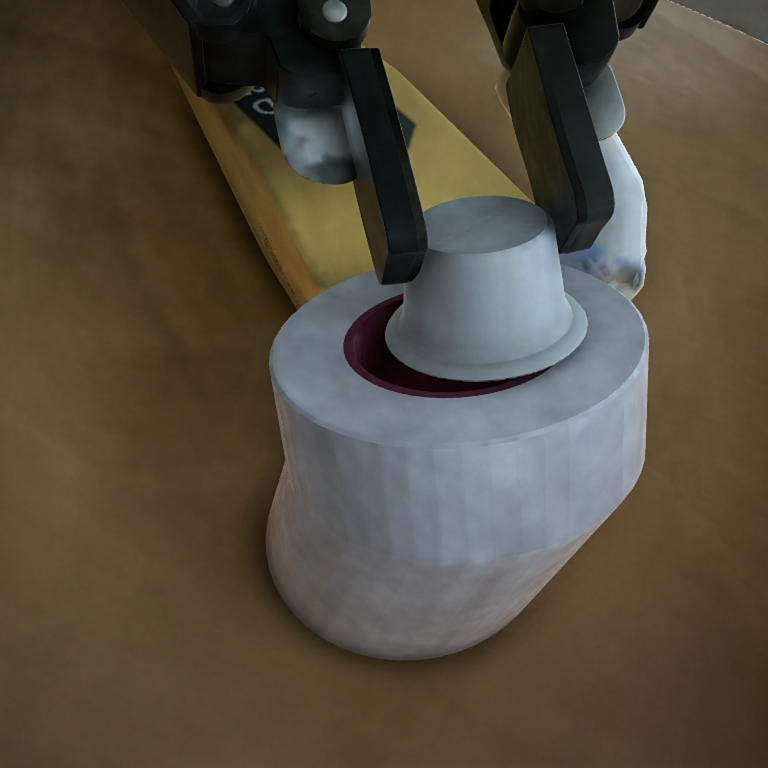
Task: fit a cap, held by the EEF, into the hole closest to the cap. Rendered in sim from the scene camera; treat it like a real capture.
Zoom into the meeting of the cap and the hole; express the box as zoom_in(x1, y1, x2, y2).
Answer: zoom_in(230, 70, 660, 500)
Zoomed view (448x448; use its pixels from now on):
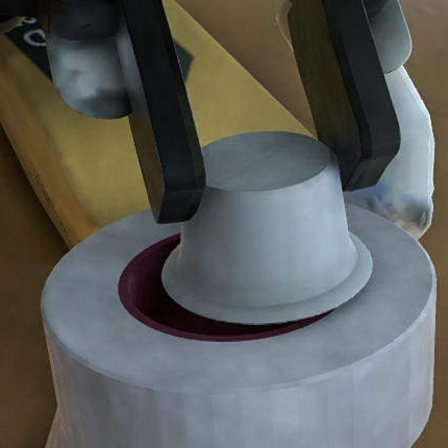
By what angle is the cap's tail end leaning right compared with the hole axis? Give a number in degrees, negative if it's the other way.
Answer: -1
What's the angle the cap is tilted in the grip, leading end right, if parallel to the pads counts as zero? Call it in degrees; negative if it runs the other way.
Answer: 1
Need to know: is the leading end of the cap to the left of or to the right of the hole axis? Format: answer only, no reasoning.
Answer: right
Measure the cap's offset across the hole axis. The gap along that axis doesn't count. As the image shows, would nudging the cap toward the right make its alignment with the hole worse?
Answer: Yes
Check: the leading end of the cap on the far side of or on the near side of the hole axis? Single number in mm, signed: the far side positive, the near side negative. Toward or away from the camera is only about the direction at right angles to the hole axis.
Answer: 0.7
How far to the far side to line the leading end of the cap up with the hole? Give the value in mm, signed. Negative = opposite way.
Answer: -0.7
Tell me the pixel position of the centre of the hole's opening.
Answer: (235, 277)
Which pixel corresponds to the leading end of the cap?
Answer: (266, 269)
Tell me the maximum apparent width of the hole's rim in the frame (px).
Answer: 216
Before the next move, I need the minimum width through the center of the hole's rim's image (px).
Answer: 108
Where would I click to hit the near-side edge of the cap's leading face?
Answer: (271, 326)
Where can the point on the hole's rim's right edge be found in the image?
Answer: (343, 269)
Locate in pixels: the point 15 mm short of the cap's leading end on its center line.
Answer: (260, 197)
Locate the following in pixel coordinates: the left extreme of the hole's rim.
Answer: (127, 284)
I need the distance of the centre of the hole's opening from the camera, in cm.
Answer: 22.0 cm
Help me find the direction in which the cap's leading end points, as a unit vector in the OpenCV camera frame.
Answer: [0.11, 0.84, 0.53]
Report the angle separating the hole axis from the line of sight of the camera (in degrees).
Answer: 60
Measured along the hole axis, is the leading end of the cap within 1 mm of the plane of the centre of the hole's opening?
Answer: yes
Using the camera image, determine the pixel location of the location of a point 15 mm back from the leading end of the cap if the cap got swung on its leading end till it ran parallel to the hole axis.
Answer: (262, 196)
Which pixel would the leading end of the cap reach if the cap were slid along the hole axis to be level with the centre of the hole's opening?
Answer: (266, 273)
